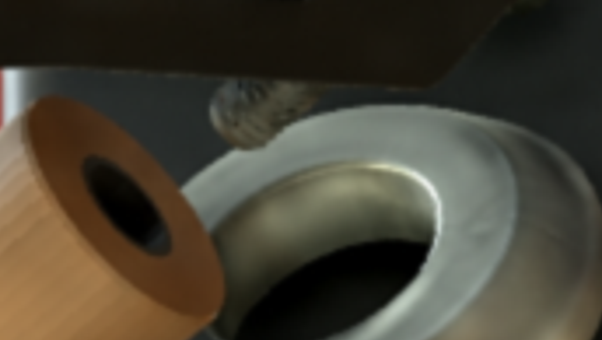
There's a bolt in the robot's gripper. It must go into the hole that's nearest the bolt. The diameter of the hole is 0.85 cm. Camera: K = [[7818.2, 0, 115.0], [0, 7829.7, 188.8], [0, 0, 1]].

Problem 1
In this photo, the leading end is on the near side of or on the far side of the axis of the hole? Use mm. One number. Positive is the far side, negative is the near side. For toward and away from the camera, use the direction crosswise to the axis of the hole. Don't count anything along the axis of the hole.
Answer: 7.7
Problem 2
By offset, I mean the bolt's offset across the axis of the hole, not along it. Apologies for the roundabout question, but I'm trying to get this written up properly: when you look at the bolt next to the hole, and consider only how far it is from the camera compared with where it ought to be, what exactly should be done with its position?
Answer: Move it closer to the camera
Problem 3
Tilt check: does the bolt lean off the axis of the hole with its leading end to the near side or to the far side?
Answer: far side
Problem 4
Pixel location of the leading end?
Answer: [231, 127]
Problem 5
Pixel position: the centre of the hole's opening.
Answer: [127, 206]
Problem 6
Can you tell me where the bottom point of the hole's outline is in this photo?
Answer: [161, 246]
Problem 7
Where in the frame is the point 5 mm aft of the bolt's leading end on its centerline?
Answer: [273, 90]
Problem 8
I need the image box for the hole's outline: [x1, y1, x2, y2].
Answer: [89, 163, 164, 248]
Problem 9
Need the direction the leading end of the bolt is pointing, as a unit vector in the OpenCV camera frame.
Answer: [-0.67, 0.59, 0.46]
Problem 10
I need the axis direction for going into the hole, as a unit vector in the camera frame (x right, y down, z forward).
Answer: [-0.70, 0.60, 0.38]
